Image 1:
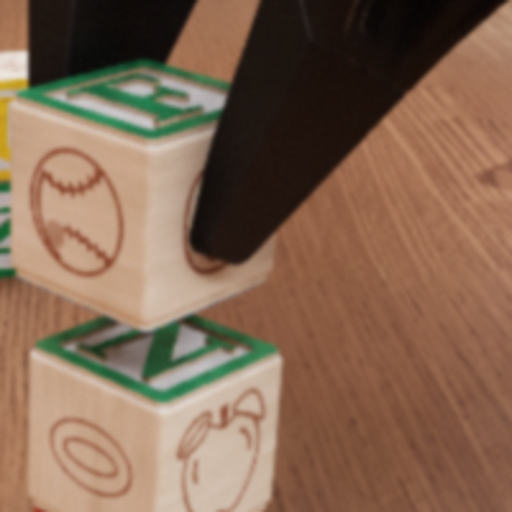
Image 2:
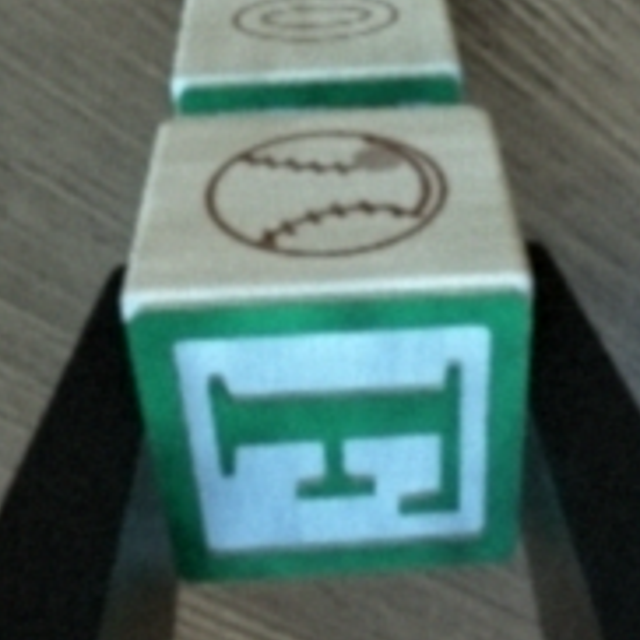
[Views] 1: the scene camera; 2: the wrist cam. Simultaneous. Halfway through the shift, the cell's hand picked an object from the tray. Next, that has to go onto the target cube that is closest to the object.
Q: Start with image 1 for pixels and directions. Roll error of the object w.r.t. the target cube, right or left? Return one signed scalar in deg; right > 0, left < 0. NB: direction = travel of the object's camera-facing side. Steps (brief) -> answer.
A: Across its leading end, its midline runs from (76, 251) to (211, 306)
Matched to the target cube, that would run from (76, 251) to (212, 305)
So it's rolled about 1° left
=> -1
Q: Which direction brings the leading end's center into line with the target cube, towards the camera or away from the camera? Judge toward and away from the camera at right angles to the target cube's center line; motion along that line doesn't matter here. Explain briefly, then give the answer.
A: Image 1: leading end at (141, 277), target cube at (156, 346)
Image 2: leading end at (335, 241), target cube at (328, 202)
Let g be the gap along the axis, d the offset away from image 1's camera, and s the offset to the right in image 1
s ≈ -2.8 mm
In image 1 it looks 10.6 mm out along the axis: 0.91 g + 0.41 d = 10.6
In image 2 it looks 0.5 mm across the axis (right is positive): 0.68 d - 0.73 s = 0.5
Solving: g = 12.7 mm, d = -2.3 mm
=> Away
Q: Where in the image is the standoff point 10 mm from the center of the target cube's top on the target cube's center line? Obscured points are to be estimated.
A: (159, 288)
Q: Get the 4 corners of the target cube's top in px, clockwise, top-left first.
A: (29, 343), (151, 296), (283, 348), (163, 403)
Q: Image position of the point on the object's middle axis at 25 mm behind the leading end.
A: (146, 125)
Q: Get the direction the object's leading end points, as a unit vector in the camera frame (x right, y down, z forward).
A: [-0.02, 0.91, 0.40]
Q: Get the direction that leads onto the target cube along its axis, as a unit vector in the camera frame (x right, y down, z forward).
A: [-0.02, 0.93, 0.38]
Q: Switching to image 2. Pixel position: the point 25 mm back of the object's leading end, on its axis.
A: (339, 411)
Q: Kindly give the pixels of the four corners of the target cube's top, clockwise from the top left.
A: (172, 89), (461, 74), (460, 298), (211, 316)
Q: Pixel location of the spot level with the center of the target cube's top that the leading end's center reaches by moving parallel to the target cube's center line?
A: (331, 173)
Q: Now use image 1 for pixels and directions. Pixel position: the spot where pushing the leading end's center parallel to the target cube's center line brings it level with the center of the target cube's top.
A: (138, 351)
